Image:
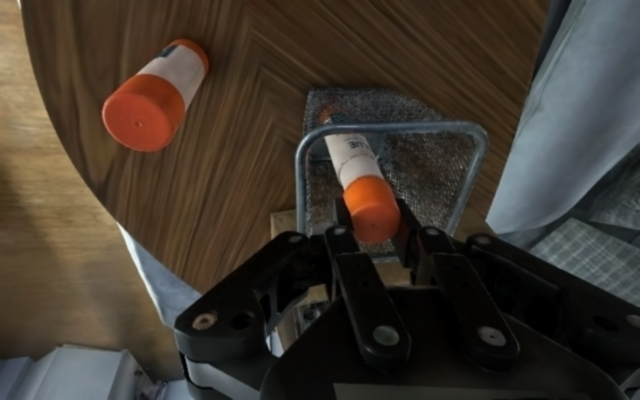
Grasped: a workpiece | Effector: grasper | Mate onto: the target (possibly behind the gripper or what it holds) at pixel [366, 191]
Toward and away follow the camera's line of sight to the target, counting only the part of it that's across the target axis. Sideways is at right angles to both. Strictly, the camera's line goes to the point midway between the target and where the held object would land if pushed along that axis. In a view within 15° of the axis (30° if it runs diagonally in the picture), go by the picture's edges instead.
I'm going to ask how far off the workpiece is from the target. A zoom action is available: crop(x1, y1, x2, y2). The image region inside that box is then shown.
crop(310, 140, 410, 240)
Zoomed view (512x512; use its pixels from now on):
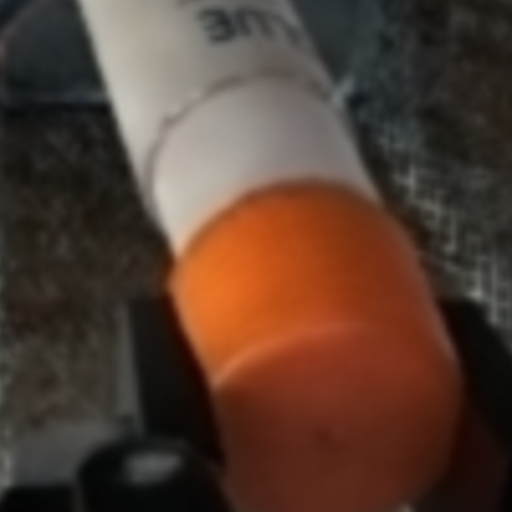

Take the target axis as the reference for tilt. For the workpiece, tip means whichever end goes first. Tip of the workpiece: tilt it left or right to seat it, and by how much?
Left by 4.8°

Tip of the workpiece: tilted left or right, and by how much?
Right by 4.8°

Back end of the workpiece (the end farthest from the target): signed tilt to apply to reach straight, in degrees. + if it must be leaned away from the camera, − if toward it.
5.9°

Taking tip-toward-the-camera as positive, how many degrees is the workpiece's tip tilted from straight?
-5.9 degrees
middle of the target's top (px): (291, 265)
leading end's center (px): (292, 291)
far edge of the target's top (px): (322, 336)
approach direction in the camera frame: [-0.14, -0.62, 0.77]
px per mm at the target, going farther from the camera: 6.7
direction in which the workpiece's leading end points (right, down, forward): [-0.02, -0.58, 0.81]
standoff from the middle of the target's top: 4 mm
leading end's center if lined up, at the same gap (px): (300, 285)
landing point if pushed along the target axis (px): (283, 270)
